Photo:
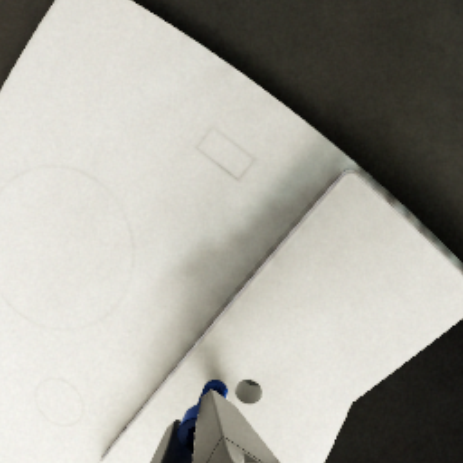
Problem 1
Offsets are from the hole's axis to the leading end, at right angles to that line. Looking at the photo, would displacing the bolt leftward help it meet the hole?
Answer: No
